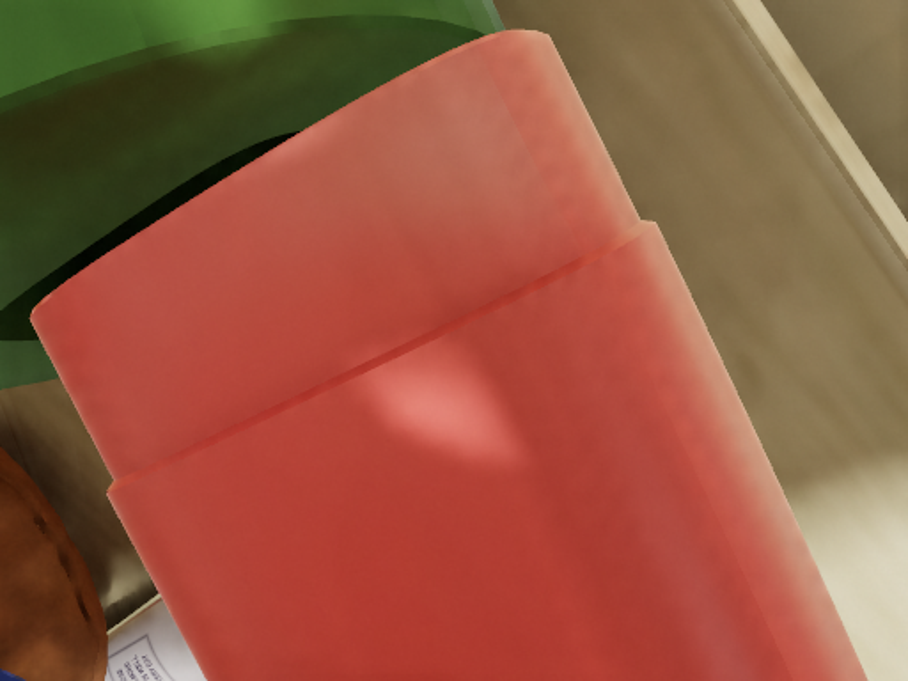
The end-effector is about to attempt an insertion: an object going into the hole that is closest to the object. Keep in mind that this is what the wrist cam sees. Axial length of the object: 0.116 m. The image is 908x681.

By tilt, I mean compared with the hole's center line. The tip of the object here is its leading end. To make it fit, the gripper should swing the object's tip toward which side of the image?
Right
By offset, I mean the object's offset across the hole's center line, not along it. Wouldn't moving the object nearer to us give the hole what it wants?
No
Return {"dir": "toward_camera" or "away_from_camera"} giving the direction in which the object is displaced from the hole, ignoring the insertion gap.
{"dir": "toward_camera"}
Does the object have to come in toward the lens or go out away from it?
out
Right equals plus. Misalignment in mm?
9.0 mm
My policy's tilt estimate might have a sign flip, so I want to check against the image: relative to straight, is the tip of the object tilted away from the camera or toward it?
The tip is tilted toward the camera.
